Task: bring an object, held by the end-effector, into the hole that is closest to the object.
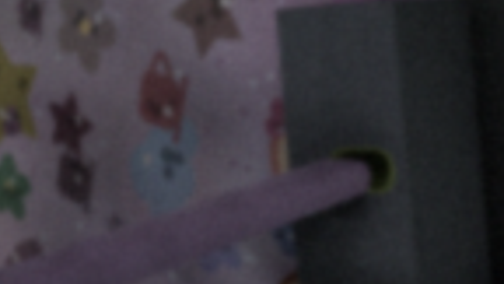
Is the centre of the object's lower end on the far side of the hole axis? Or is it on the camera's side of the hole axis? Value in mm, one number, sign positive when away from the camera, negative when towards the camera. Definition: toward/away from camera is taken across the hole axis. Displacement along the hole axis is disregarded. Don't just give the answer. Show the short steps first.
Leading end at [350, 173], hole at [361, 169]
Gap along the axis ≈ 1.9 mm
Pushed straight in, it lands at [355, 172]
Its miss has a component of 6.6 px away from the camera
Scale that way ≈ 3.47 px/mm
Offset = 6.6 / 3.47 = 1.9 mm
So: 1.9
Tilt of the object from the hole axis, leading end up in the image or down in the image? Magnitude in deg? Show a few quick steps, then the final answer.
Leading end at [350, 173]
50 mm back along its center line: [194, 228]
If it were straight, that would be at [199, 219]
The difference has a component of 7.7 px down in the image
At about 5.23 px/mm, that's 7.7 / 5.23 = 1.5 mm
Its back end leans asin(1.5 / 50) = 2° that way, so its leading end points up in the image
So: Up, 2 degrees
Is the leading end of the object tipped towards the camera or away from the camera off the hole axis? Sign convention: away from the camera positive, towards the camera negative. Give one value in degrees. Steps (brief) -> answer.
If it were straight, the object would be seen about 38° from end-on
It's seen about 40° from end-on
Its back end leans 40 - 38 = 2° away from the camera, so its leading end points towards the camera
So: -2
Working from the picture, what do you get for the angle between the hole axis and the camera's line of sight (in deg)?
37 degrees
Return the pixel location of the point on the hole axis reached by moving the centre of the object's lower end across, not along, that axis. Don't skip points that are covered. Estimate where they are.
[356, 171]
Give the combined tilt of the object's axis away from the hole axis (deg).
3 degrees
